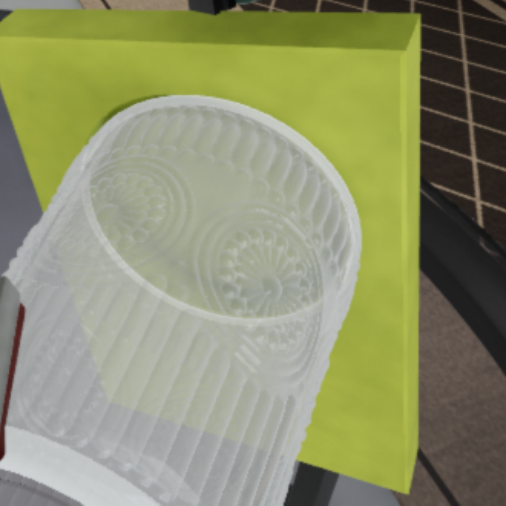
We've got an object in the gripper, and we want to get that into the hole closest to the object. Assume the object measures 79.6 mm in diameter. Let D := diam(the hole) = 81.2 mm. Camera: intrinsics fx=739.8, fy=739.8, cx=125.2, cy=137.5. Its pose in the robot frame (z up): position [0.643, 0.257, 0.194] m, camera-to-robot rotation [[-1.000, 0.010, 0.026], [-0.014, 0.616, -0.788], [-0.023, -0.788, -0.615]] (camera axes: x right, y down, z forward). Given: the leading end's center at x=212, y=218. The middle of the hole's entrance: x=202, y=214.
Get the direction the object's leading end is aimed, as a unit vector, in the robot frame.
[-0.37, -0.93, -0.04]
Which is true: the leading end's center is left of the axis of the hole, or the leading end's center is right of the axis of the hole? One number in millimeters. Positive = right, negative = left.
2.8
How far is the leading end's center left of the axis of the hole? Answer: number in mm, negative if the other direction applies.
-2.8
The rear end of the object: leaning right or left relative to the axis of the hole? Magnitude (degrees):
right, 3 degrees
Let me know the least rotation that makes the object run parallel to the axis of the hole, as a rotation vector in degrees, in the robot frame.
[-2, 1, -4]
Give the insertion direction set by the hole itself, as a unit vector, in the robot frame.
[-0.44, -0.90, 0.00]
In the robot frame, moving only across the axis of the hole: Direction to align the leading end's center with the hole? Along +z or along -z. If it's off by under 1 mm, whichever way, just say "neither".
-z
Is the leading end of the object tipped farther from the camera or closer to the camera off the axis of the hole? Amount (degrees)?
farther, 4 degrees
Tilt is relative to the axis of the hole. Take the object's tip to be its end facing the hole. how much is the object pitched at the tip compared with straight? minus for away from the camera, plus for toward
-4°
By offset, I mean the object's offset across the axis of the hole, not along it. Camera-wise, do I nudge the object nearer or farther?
farther
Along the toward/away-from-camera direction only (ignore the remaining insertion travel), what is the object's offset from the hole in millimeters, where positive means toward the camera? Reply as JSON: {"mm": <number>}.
{"mm": 9.6}
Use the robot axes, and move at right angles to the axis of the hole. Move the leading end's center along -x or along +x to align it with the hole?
+x
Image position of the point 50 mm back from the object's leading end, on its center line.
x=146, y=358
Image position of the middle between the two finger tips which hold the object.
x=95, y=456
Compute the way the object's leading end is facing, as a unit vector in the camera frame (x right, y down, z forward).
[0.38, -0.54, 0.75]
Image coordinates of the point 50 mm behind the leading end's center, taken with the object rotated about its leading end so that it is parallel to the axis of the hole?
x=131, y=358
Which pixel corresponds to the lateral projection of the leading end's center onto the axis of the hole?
x=192, y=232
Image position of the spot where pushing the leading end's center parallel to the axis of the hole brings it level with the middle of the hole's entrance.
x=223, y=199
